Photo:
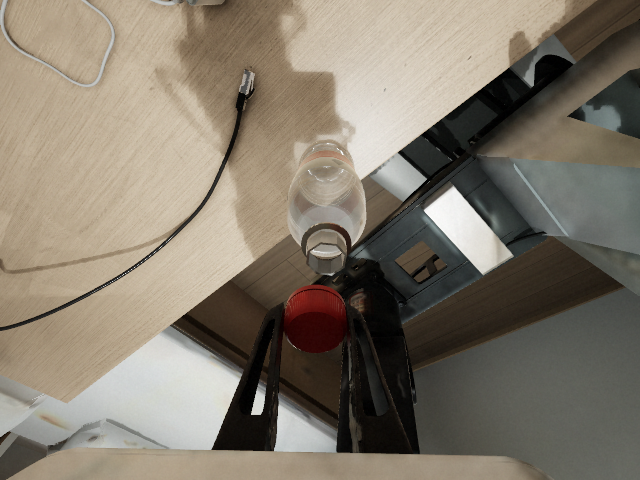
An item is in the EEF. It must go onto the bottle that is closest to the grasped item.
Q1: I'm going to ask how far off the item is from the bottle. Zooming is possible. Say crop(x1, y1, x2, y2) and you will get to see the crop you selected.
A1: crop(270, 220, 410, 360)
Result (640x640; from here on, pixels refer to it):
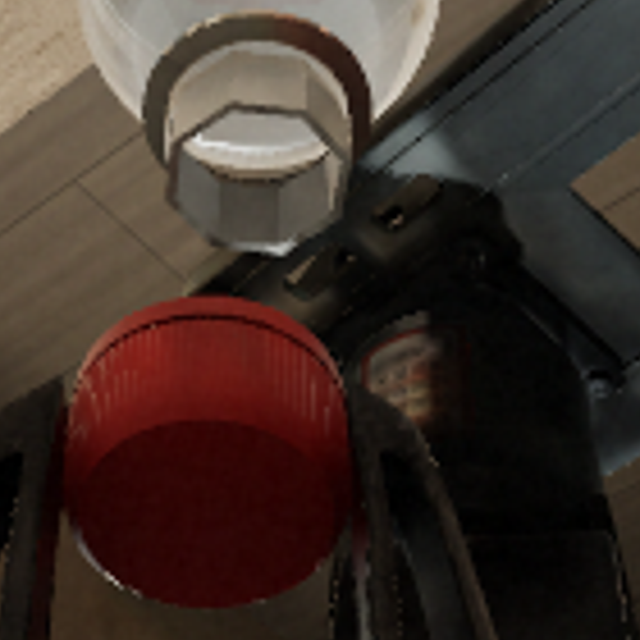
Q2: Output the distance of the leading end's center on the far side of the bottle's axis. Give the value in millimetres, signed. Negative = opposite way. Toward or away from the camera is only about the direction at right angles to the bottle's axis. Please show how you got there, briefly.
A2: Leading end at [209, 405], bottle at [257, 180]
Gap along the axis ≈ 33.6 mm
Pushed straight on, it lands at [217, 225]
Its miss has a component of 45.8 px away from the camera
Scale that way ≈ 6.0 px/mm
Offset = 45.8 / 6.0 = 7.6 mm
Answer: 7.6
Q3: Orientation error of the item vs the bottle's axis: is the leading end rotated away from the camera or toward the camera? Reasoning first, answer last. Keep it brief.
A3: Leading end at [209, 405]
10 mm back along its center line: [207, 468]
If it were straight, that would be at [206, 474]
The difference has a component of 5.1 px toward the camera
At about 6.53 px/mm, that's 5.1 / 6.53 = 0.8 mm
Its rear end leans asin(0.8 / 10) = 5° that way, so its leading end points away from the camera
Answer: away
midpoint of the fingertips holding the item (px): [207, 417]
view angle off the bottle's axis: 35°
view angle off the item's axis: 41°
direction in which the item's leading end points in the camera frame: [0.01, -0.45, 0.89]
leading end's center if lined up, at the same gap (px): [256, 357]
